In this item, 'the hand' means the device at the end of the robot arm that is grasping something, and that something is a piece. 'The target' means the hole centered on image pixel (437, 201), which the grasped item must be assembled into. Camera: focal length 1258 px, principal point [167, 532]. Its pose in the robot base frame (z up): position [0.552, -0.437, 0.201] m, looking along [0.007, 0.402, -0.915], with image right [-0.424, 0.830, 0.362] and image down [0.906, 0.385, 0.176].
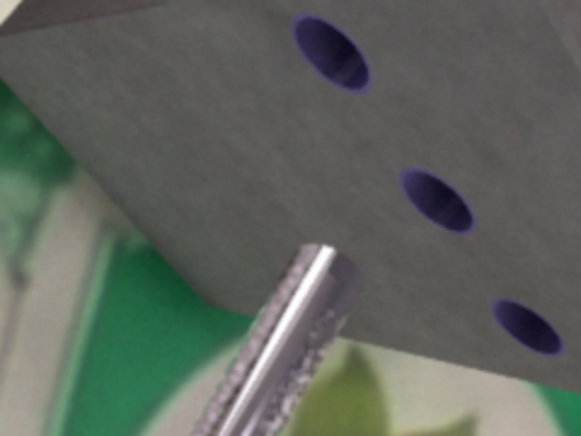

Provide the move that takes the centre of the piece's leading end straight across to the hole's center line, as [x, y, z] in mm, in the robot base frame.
[1.9, 6.9, -6.9]
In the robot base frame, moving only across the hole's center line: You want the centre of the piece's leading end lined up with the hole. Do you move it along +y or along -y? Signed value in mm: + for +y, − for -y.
7
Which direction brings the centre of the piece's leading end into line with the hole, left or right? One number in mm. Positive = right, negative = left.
4
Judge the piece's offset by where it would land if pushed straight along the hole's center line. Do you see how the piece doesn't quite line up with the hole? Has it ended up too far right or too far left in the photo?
It's ended up too far left.
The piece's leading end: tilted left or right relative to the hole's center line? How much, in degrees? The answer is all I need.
Left, 8°
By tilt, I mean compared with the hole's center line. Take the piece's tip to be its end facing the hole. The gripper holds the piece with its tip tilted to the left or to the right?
The tip is tilted to the left.
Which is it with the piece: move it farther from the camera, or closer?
Move it farther from the camera, 9 mm.
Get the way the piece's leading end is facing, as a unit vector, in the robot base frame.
[-0.94, 0.21, -0.26]
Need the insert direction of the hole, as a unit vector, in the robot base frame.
[-0.96, 0.27, 0.00]
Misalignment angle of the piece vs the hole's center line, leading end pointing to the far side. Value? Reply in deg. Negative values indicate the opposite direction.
13
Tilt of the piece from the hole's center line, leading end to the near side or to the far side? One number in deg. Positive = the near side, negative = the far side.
-13
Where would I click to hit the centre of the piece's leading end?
[329, 271]
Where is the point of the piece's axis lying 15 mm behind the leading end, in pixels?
[258, 393]
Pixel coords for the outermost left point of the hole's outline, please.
[404, 174]
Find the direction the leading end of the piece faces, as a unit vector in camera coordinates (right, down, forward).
[0.48, -0.82, 0.31]
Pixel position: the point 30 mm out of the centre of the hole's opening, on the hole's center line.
[260, 419]
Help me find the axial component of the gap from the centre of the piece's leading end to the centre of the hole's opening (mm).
16 mm
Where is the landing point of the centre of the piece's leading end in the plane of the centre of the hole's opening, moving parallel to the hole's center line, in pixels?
[432, 144]
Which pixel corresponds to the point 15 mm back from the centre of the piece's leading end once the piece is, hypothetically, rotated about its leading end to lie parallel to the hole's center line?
[232, 388]
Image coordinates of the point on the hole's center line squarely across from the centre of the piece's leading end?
[341, 319]
